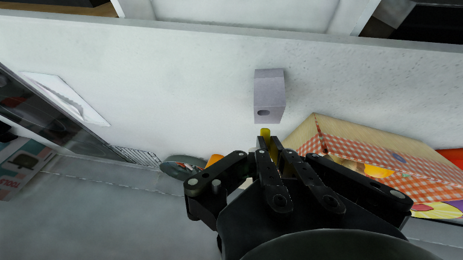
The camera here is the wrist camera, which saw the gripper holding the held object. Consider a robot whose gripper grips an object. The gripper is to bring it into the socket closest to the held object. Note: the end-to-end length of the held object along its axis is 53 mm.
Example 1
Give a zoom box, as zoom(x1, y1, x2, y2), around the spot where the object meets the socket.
zoom(220, 70, 320, 170)
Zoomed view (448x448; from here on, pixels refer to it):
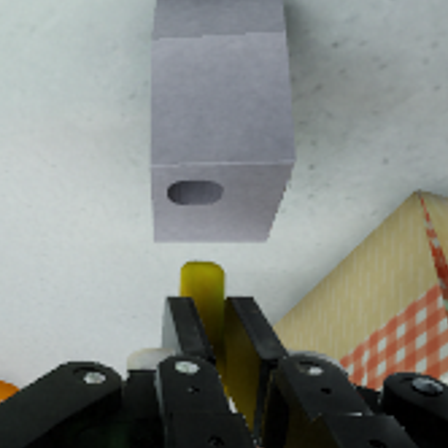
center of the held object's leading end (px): [202, 265]
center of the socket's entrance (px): [194, 193]
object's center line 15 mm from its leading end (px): [202, 316]
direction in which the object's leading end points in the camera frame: [0.09, -0.93, 0.35]
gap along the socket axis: 25.9 mm
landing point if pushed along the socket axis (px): [200, 183]
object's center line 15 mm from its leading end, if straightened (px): [203, 316]
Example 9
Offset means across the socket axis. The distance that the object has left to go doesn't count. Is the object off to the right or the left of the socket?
It's off to the right.
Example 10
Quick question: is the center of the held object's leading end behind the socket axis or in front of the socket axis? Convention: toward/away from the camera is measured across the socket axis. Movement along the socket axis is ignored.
in front
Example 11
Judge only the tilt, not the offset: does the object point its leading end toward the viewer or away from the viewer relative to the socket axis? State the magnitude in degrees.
0 degrees
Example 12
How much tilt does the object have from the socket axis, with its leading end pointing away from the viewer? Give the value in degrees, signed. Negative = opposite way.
0
